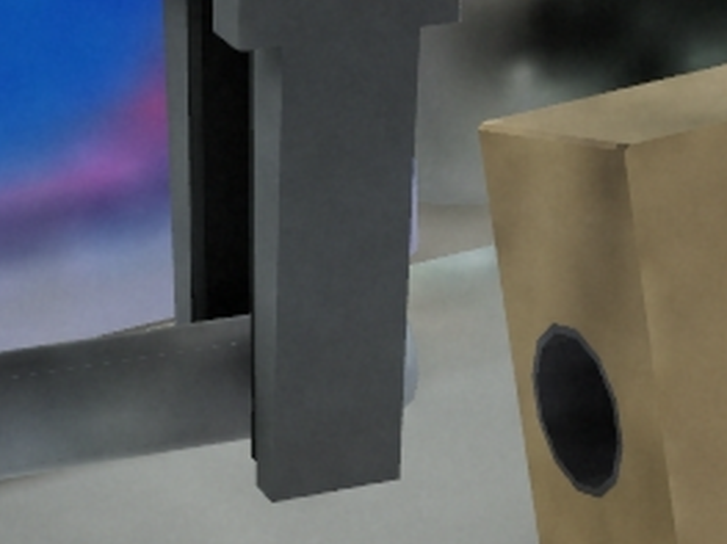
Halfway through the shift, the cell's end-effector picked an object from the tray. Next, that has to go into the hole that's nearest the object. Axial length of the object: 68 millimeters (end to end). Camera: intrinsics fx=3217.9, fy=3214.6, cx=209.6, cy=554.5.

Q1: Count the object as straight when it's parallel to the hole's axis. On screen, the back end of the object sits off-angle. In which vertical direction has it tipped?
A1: Up

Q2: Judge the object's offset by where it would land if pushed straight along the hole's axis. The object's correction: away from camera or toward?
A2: Away from the camera.

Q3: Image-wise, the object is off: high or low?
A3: High

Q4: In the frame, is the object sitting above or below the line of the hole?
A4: Above

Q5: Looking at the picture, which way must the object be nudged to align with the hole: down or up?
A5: Down
